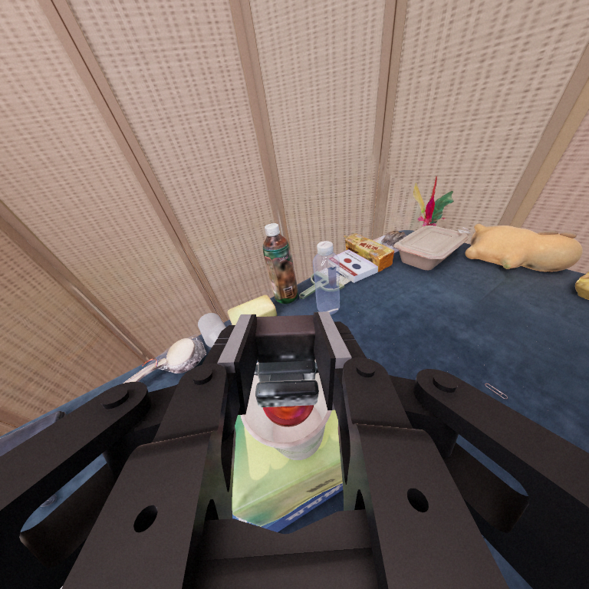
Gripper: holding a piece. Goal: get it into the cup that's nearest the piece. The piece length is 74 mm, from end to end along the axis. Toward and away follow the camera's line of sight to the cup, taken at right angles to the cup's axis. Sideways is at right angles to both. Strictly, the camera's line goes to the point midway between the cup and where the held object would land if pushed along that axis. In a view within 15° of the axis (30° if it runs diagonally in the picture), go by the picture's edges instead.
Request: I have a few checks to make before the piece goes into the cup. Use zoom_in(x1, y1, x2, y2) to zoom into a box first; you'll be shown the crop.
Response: zoom_in(110, 279, 420, 589)
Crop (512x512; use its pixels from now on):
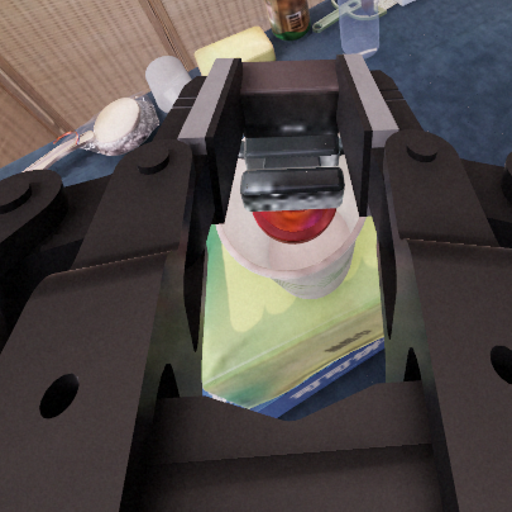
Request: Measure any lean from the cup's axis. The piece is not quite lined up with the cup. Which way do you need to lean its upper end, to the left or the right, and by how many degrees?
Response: To the left, 7°
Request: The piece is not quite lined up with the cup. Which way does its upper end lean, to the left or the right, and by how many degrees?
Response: To the right, 7°
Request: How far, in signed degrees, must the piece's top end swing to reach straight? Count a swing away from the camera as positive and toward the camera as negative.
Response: +4°
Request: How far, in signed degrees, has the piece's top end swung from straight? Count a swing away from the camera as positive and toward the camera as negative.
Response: -4°
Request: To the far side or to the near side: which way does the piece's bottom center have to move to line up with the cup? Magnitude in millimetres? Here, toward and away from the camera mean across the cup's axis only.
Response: far side, 11 mm
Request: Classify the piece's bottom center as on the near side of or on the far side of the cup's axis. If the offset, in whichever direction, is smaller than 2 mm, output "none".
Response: near side
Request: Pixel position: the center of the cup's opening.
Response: [290, 183]
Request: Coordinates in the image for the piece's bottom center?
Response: [294, 196]
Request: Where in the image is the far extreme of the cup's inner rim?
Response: [269, 126]
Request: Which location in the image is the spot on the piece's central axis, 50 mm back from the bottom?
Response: [291, 131]
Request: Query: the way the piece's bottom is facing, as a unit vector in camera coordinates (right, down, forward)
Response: [0.00, 0.76, 0.64]
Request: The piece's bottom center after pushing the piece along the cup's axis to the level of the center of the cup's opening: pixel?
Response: [297, 206]
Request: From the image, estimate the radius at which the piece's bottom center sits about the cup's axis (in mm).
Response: 11 mm
